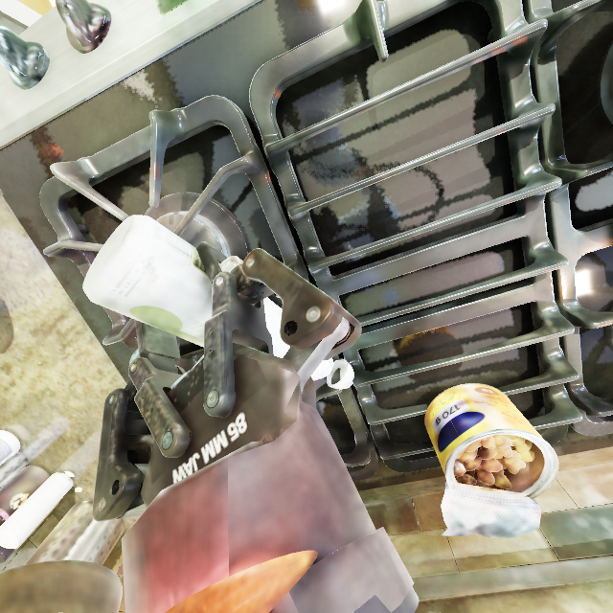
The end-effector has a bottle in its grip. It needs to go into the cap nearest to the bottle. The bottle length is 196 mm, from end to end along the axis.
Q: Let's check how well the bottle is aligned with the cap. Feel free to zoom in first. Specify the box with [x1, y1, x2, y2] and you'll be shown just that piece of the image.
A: [230, 290, 370, 430]
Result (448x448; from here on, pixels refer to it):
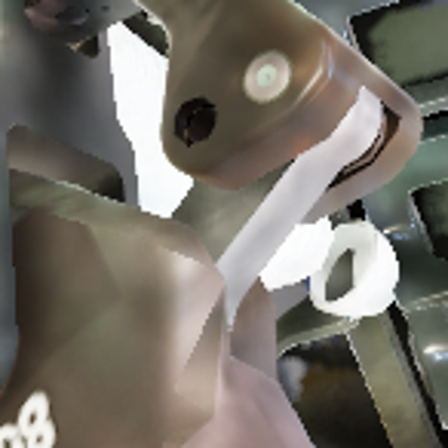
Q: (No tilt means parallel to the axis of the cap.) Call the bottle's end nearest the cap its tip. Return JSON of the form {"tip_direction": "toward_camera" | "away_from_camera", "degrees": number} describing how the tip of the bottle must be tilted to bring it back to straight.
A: {"tip_direction": "toward_camera", "degrees": 19}
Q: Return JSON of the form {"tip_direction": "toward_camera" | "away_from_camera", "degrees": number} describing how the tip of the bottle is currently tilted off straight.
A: {"tip_direction": "away_from_camera", "degrees": 19}
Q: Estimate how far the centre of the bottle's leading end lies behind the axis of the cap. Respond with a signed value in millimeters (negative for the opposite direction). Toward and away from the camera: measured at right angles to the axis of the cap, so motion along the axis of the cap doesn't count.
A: -11.9
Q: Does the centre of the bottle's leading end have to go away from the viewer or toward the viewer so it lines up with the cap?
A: Away
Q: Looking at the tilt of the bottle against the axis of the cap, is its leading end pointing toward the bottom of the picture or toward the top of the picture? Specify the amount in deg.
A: Up, 3 deg
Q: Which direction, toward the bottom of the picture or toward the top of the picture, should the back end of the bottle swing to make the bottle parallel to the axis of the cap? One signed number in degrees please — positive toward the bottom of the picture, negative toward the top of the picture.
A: -3
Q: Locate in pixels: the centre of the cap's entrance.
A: (340, 262)
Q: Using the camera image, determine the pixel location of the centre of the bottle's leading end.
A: (296, 240)
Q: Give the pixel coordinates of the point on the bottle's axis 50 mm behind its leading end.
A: (192, 185)
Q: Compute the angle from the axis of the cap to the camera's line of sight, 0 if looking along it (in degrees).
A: 55 deg
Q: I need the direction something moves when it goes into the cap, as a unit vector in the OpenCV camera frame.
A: [0.75, 0.53, 0.40]
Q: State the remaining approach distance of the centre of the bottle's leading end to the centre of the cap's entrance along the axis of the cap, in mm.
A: 26.2 mm
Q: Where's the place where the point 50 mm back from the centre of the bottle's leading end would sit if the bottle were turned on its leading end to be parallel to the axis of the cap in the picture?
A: (168, 160)
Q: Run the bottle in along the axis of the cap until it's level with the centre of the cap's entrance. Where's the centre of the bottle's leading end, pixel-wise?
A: (357, 278)
